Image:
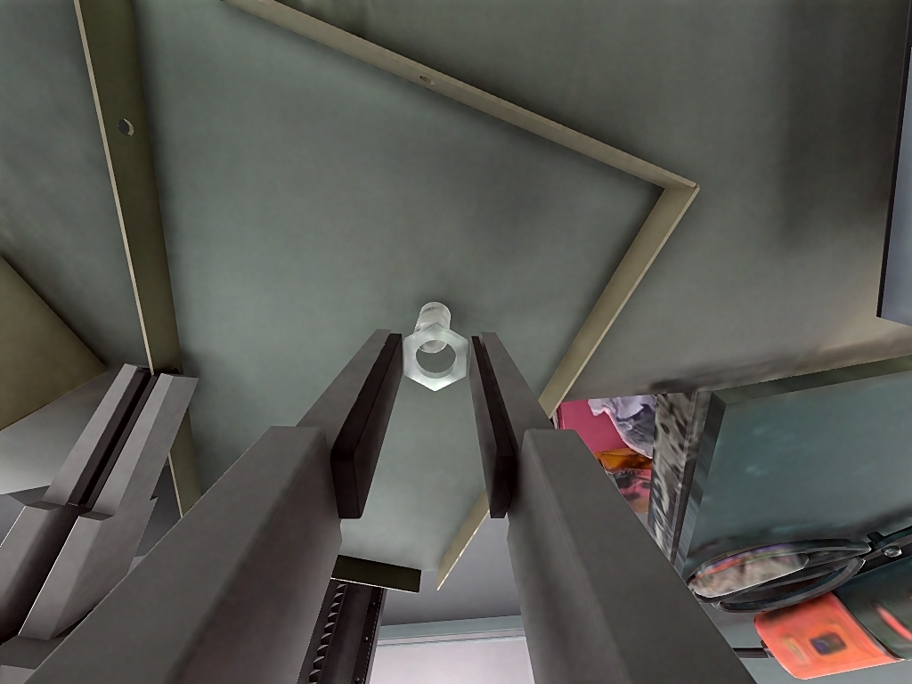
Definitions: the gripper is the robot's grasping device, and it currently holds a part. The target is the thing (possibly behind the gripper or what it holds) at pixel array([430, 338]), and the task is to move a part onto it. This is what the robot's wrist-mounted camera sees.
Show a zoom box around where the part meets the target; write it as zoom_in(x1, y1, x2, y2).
zoom_in(370, 300, 480, 410)
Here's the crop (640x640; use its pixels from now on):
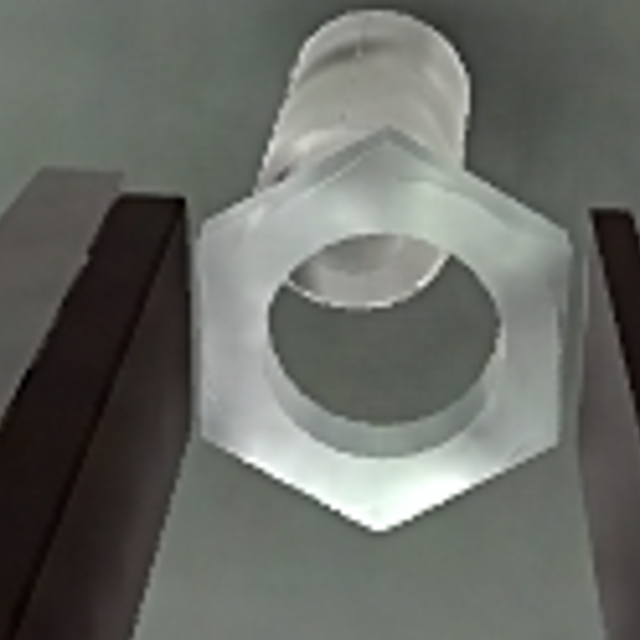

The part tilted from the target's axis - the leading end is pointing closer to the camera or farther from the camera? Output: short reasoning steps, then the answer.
Leading end at [384, 319]
10 mm back along its center line: [380, 407]
If it were straight, that would be at [364, 440]
The difference has a component of 32.6 px closer to the camera
At about 19.07 px/mm, that's 32.6 / 19.07 = 1.7 mm
Its rear end leans asin(1.7 / 10) = 10° that way, so its leading end points farther from the camera
Final answer: Farther

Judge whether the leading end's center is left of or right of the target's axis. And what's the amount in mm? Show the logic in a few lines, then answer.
Leading end at [384, 319], target at [350, 226]
Gap along the axis ≈ 8.9 mm
Pushed straight on, it lands at [399, 231]
Its miss has a component of 48.8 px right
Scale that way ≈ 18.76 px/mm
Offset = 48.8 / 18.76 = 2.6 mm
Final answer: Right, 2.6 mm

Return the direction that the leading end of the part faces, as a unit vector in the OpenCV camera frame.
[-0.05, -0.34, 0.94]

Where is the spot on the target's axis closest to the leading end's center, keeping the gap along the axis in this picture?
[331, 313]
